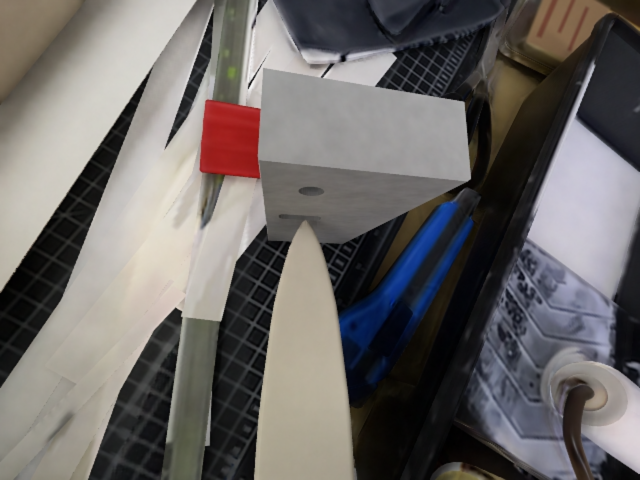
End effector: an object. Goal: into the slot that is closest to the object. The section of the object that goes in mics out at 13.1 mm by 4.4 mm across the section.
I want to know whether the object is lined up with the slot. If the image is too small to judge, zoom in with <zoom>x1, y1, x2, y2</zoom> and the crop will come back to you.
<zoom>190, 170, 360, 340</zoom>
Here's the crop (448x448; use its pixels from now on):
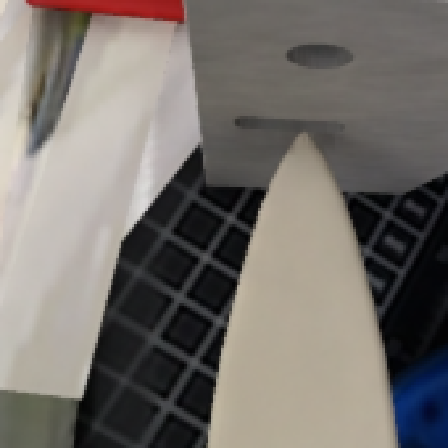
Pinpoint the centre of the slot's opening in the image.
x=289, y=125
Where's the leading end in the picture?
x=304, y=134
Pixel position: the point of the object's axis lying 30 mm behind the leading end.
x=303, y=353
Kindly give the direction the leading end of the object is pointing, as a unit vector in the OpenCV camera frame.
[-0.02, -0.92, 0.38]
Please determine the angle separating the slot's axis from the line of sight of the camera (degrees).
76°
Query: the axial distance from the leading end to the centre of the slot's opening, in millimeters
0.8 mm
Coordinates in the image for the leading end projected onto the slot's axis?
x=289, y=130
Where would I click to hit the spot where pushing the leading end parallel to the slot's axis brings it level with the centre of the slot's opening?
x=304, y=128
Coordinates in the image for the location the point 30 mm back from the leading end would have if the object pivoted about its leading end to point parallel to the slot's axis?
x=298, y=354
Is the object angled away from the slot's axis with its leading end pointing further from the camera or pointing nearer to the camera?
further
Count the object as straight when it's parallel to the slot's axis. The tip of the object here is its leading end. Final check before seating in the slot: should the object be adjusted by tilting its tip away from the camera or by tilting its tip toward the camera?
It should be adjusted by tilting its tip 13° toward the camera.
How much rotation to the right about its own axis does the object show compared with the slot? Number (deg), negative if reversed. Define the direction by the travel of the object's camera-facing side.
-8
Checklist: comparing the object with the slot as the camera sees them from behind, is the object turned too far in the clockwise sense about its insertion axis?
No
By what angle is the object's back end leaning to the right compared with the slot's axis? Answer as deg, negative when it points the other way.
1
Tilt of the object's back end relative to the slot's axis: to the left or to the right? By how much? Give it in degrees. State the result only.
right, 1°
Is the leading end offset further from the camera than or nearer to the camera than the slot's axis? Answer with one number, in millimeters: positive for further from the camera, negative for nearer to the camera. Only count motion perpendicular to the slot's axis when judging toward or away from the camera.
1.5
